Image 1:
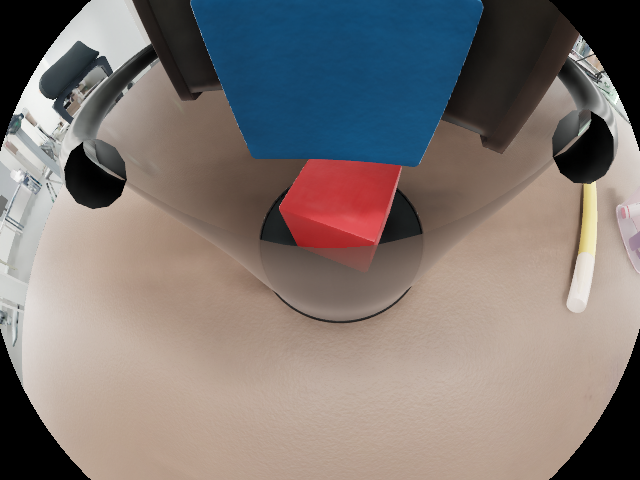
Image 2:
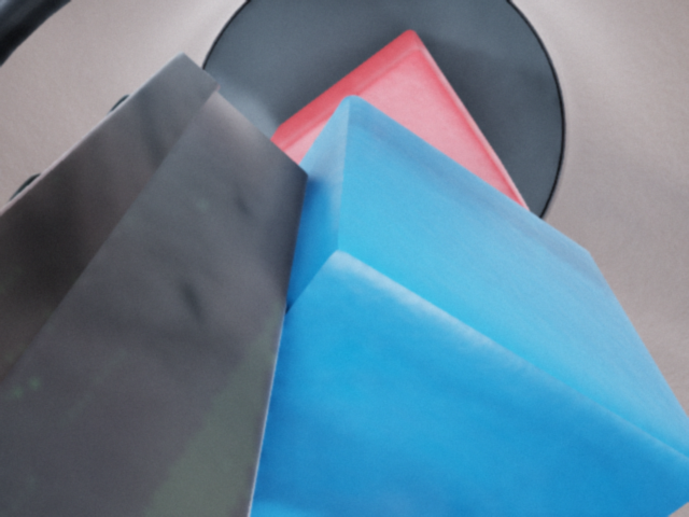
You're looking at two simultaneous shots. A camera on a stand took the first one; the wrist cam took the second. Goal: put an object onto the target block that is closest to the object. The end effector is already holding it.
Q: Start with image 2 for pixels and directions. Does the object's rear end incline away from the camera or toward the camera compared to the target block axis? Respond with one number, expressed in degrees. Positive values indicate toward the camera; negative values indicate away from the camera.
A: -6
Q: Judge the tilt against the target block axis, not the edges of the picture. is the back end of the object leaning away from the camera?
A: yes
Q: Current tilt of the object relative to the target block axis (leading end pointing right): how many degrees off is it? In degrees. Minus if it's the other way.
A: -1
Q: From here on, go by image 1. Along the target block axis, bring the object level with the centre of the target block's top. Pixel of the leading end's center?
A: [342, 184]
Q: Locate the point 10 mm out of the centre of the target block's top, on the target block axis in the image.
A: [342, 163]
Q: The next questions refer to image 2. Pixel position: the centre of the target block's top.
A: [390, 199]
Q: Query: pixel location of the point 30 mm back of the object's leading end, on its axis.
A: [396, 469]
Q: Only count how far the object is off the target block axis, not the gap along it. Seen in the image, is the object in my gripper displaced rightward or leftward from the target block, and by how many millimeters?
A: Leftward, 1 mm
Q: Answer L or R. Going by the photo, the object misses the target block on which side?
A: L
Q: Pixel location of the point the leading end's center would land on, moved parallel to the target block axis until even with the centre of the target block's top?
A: [386, 201]
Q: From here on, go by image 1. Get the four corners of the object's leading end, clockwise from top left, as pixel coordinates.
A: [281, 77], [397, 82], [418, 170], [251, 162]
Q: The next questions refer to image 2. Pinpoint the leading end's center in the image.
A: [387, 281]
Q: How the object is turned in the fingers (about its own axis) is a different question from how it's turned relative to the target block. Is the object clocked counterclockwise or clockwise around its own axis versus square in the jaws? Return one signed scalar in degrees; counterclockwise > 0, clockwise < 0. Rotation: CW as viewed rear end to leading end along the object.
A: 11
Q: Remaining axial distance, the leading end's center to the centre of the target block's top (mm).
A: 31 mm
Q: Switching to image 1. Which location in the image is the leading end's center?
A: [337, 110]
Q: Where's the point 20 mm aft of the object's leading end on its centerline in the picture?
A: [338, 35]
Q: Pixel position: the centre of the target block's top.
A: [343, 183]
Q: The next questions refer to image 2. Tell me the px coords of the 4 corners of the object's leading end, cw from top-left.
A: [349, 85], [592, 250], [416, 428], [197, 310]
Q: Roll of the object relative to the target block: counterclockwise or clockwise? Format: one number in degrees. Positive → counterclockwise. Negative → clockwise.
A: 20
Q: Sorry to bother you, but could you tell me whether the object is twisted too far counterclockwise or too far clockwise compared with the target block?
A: Counterclockwise
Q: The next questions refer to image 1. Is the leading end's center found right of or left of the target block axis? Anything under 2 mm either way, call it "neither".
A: neither
